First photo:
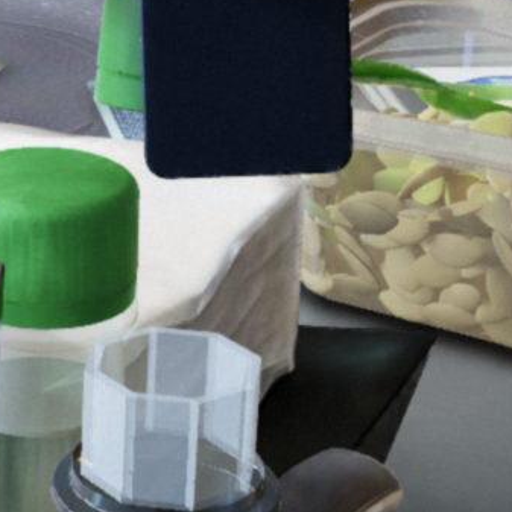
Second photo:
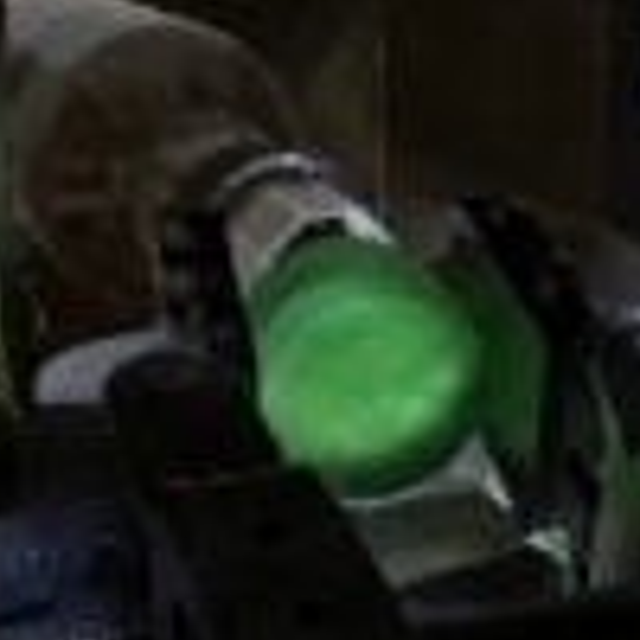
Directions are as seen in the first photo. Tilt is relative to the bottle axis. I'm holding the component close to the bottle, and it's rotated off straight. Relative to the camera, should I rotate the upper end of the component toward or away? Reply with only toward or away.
toward
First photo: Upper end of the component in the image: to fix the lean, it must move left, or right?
left
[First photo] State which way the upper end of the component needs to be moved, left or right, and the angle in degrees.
Left, 3 degrees
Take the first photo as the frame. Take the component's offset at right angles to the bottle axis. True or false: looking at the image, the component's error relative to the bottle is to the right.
True
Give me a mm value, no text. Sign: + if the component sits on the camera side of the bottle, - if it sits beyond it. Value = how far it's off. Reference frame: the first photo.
-10.0
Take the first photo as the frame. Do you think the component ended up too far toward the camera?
No
